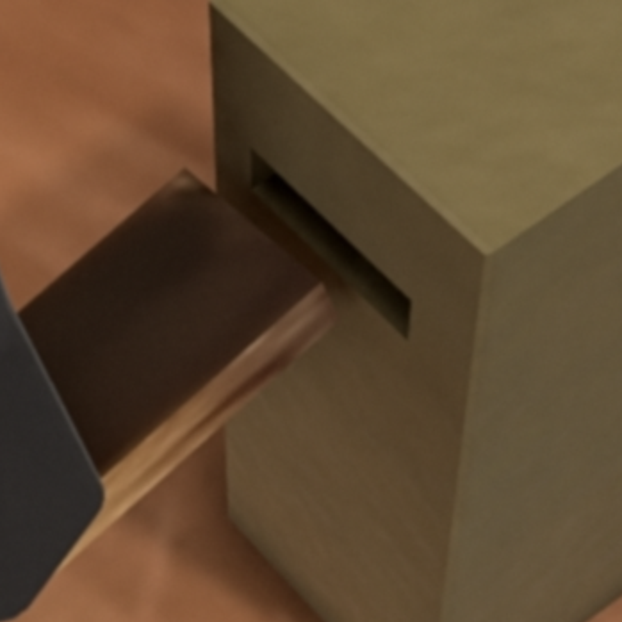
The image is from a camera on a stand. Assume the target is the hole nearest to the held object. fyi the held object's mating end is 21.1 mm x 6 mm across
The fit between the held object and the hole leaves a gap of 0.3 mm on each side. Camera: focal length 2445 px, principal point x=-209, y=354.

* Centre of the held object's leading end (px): x=262, y=239
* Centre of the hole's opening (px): x=328, y=242
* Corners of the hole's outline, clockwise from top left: x=250, y=146, x=411, y=300, x=408, y=341, x=251, y=189
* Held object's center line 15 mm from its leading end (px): x=141, y=346
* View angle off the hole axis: 68°
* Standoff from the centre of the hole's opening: 2.7 mm
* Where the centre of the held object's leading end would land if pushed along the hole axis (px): x=285, y=224
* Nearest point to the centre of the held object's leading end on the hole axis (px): x=305, y=258
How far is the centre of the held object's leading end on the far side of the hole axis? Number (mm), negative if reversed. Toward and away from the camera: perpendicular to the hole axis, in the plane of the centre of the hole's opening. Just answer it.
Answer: 6.0
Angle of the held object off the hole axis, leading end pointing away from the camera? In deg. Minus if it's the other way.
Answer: -8
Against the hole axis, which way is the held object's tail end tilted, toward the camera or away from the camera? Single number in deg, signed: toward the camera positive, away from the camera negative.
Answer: -8
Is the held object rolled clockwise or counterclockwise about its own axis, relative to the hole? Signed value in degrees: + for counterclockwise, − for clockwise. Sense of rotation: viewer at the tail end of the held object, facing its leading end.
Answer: 12
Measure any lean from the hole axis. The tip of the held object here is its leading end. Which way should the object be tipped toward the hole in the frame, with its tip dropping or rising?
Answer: dropping
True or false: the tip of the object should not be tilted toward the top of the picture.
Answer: True
